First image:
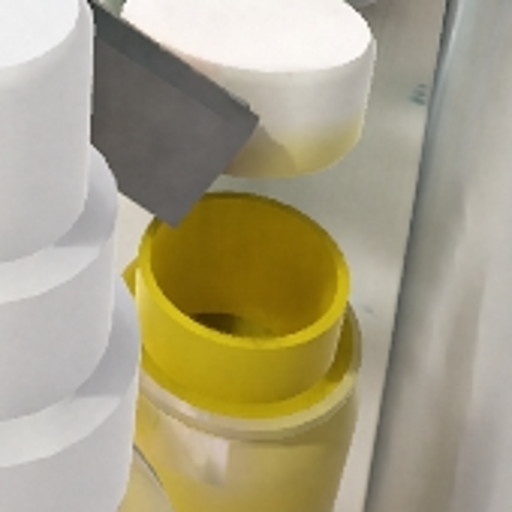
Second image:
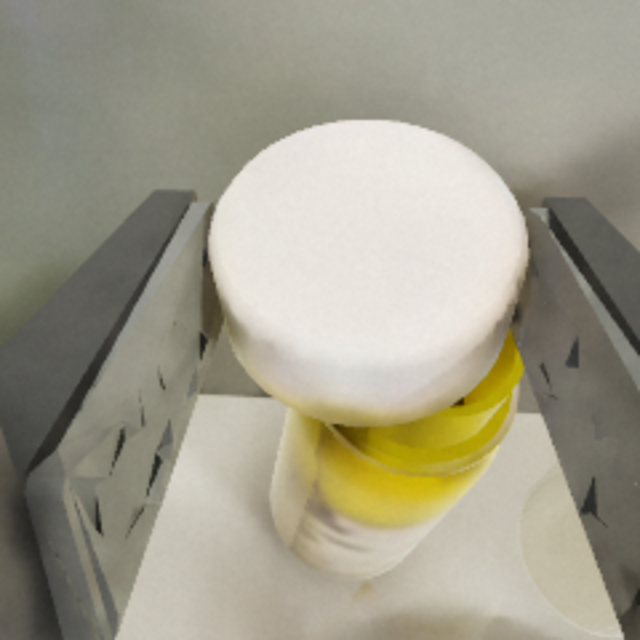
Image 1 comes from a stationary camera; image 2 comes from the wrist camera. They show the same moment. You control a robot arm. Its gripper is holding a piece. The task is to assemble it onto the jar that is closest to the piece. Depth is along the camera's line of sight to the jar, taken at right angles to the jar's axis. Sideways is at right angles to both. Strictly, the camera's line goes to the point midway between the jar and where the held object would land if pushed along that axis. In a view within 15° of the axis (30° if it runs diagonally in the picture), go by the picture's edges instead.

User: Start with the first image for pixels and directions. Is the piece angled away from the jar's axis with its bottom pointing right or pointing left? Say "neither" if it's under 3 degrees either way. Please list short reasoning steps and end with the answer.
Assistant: Bottom at (232, 112)
10 mm back along its center line: (243, 43)
If it were straight, that would be at (240, 50)
The difference has a component of 1.9 px right
At about 8.28 px/mm, that's 1.9 / 8.28 = 0.2 mm
Its rear end leans asin(0.2 / 10) = 1° that way, so its bottom points left
Final answer: neither
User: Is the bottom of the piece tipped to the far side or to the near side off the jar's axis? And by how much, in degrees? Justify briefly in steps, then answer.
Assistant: Bottom at (232, 112)
10 mm back along its center line: (243, 43)
If it were straight, that would be at (240, 50)
The difference has a component of 8.1 px to the far side
At about 4.7 px/mm, that's 8.1 / 4.7 = 1.7 mm
Its rear end leans asin(1.7 / 10) = 10° that way, so its bottom points to the near side
Final answer: 10 degrees to the near side
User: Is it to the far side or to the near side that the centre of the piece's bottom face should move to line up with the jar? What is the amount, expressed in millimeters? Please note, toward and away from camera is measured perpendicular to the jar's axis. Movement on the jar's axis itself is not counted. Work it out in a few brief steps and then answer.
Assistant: The first image: bottom at (232, 112), jar at (242, 263)
The second image: bottom at (366, 300), jar at (435, 328)
Let g be the gap along the axis, d the offset away from the first image's camera, and s the offset to the right in the first image
s ≈ -3.9 mm
In the first image it looks 18.5 mm out along the axis: 0.69 g + 0.72 d + 0.01 s = 18.5
In the second image it looks -0.8 mm out along the axis: 0.59 g - 0.47 d + 0.65 s = -0.8
Solving: g = 13.3 mm, d = 13.0 mm
Final answer: 13.0 mm to the near side
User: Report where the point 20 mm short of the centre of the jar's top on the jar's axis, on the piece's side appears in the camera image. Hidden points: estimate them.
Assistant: (261, 143)
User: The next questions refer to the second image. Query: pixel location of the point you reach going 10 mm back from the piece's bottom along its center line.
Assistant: (368, 244)
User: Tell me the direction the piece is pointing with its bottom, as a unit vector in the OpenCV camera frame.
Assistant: [-0.01, 0.61, 0.79]
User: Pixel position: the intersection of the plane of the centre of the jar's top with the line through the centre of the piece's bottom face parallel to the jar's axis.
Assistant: (347, 357)
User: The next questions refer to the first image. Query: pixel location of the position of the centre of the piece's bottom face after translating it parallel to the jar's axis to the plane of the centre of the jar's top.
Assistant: (222, 187)
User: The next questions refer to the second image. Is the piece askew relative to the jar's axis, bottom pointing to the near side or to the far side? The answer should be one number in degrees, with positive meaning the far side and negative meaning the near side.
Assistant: 4
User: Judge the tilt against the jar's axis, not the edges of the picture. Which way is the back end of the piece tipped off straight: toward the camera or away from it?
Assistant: The back end is tipped toward the camera.
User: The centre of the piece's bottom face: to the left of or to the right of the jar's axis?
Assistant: Left
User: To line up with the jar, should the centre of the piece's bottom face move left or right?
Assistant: Right
